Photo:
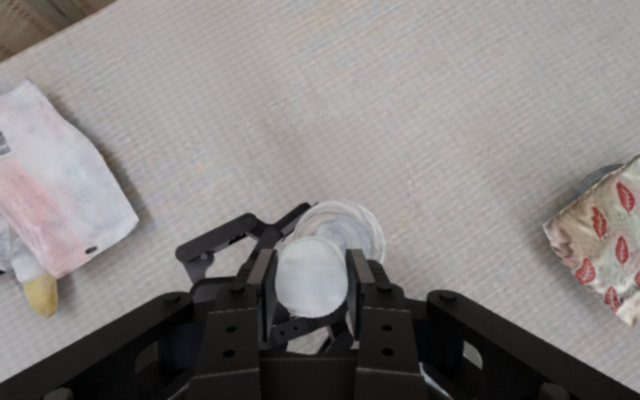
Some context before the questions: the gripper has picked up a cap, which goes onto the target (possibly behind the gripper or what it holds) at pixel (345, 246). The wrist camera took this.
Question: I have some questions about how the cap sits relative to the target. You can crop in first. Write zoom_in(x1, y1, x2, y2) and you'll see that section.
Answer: zoom_in(200, 190, 400, 390)
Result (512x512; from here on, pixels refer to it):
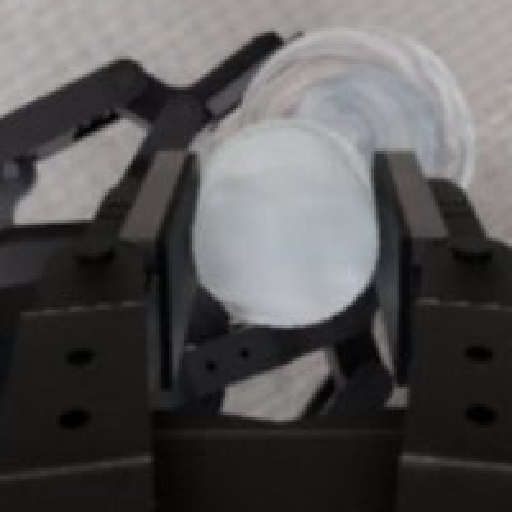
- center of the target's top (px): (371, 143)
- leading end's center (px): (286, 200)
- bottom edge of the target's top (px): (371, 211)
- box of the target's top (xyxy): [305, 78, 437, 210]
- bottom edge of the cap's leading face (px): (286, 277)
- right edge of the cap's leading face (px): (374, 200)
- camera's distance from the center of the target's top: 17.4 cm
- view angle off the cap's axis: 28°
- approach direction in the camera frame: [-0.03, 0.13, 0.99]
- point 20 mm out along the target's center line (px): (382, 143)
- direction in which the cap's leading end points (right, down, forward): [0.00, -0.29, 0.96]
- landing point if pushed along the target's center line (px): (286, 196)
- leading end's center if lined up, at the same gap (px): (377, 143)
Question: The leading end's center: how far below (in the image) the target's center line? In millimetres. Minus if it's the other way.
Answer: 9.8
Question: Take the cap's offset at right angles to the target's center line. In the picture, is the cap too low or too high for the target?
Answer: It's too low in the picture.
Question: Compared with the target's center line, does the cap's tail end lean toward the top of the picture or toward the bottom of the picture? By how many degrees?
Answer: down, 25°
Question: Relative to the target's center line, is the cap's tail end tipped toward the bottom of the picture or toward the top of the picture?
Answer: down
